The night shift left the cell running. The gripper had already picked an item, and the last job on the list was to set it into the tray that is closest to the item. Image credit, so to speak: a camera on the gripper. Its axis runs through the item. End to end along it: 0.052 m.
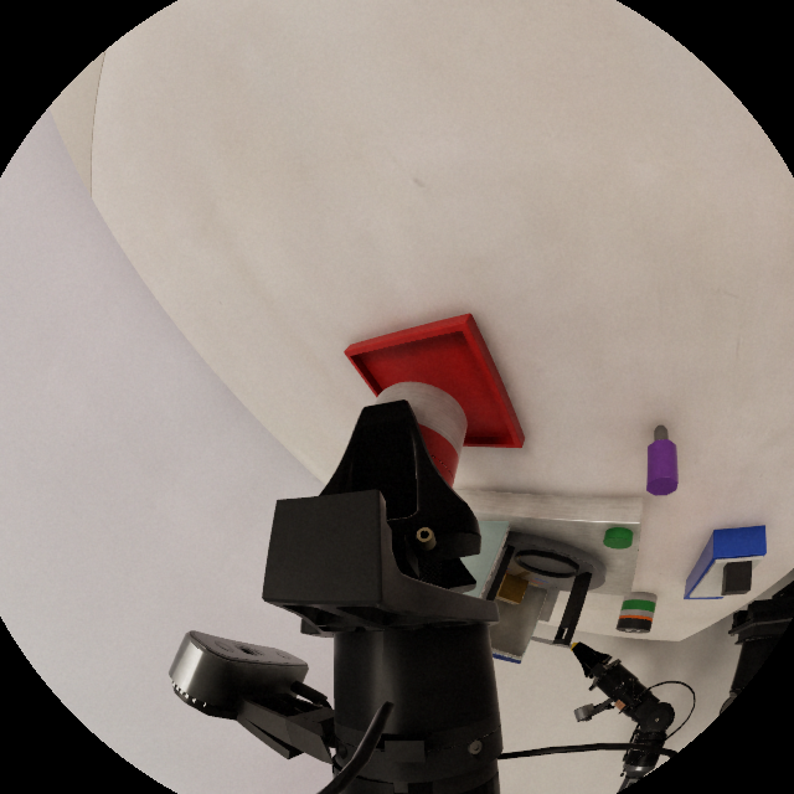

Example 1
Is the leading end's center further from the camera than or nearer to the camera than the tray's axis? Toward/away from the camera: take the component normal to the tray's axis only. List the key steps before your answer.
Leading end at [421, 414], tray at [431, 399]
Gap along the axis ≈ 16.3 mm
Pushed straight in, it lands at [433, 394]
Its miss has a component of 5.8 px nearer to the camera
Scale that way ≈ 1.02 px/mm
Offset = 5.8 / 1.02 = 5.7 mm
Answer: Nearer

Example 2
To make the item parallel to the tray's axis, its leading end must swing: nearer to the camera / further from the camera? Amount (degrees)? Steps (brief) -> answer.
If it were straight, the item would be seen about 57° from end-on
It's seen about 52° from end-on
Its back end leans 57 - 52 = 5° nearer to the camera, so its leading end points further from the camera
Answer: 5° nearer
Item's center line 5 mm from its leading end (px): [419, 421]
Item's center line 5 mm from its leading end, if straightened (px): [417, 420]
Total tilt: 10°
